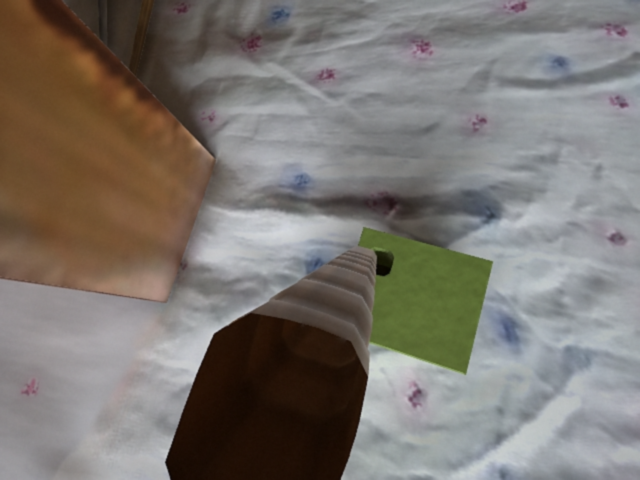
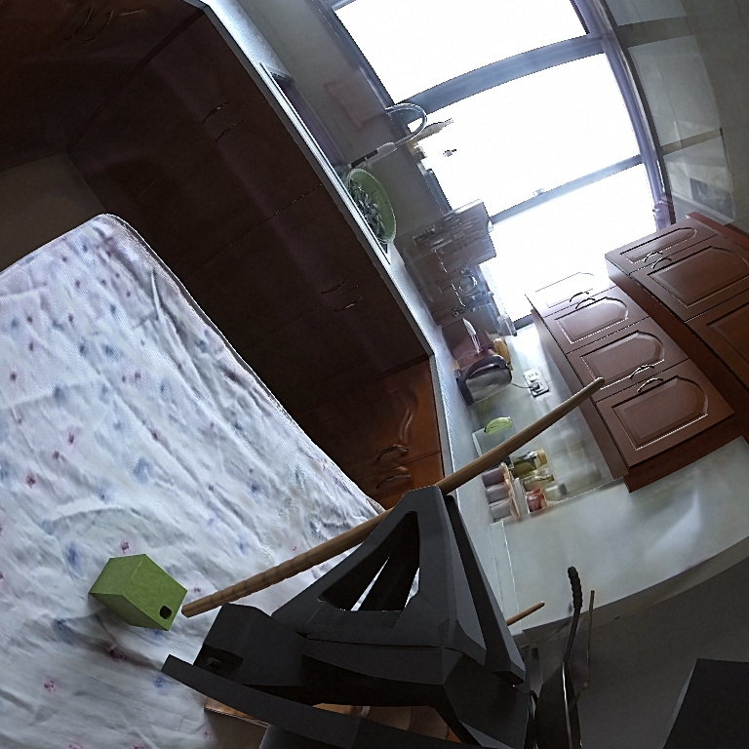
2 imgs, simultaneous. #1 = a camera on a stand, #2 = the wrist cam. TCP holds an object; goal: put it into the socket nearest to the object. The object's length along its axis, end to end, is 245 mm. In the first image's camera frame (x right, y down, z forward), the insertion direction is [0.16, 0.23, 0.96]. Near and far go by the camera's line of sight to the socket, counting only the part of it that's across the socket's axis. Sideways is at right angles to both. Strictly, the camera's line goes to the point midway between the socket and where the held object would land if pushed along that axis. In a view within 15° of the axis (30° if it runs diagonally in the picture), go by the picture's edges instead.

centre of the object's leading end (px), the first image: (361, 260)
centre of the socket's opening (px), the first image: (379, 261)
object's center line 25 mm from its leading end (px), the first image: (355, 270)
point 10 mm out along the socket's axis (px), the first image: (378, 254)
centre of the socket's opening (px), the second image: (165, 612)
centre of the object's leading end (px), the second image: (185, 611)
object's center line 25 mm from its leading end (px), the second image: (212, 601)
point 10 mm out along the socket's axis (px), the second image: (174, 613)
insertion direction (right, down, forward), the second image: [-0.87, 0.38, 0.32]
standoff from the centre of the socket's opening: 15.3 mm
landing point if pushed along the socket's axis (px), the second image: (171, 611)
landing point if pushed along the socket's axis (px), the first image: (364, 270)
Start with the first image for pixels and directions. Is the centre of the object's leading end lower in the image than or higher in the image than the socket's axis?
lower
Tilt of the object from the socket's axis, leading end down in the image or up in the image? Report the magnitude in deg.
14.5 deg up
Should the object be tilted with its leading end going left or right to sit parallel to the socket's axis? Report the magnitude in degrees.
0.5 deg right
